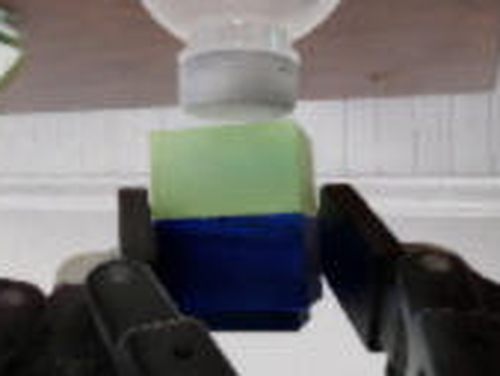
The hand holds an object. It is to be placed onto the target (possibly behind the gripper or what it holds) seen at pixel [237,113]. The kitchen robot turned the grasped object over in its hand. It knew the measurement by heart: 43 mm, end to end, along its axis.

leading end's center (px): (235, 135)
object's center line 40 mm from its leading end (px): (244, 311)
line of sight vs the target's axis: 79°
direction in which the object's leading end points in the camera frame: [-0.04, -0.99, 0.15]
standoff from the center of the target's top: 6 mm
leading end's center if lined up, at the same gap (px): (236, 138)
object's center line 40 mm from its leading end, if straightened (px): (231, 311)
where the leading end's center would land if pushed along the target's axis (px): (235, 109)
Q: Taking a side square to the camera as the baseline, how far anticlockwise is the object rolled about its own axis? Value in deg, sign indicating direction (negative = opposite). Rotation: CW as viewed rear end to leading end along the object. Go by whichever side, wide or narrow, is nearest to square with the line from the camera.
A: 12
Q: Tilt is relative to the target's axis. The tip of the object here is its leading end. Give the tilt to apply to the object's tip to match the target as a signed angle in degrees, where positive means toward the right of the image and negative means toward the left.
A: +4°
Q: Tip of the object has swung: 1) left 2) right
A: 1
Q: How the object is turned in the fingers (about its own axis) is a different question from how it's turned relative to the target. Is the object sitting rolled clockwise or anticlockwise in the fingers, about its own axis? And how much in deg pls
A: anticlockwise, 22°
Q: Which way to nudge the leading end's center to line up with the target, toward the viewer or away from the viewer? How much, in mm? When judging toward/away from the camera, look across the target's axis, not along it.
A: Can't tell exactly from this view: probably between 6 mm toward and 10 mm away. I'd look again from closer, or from another side.
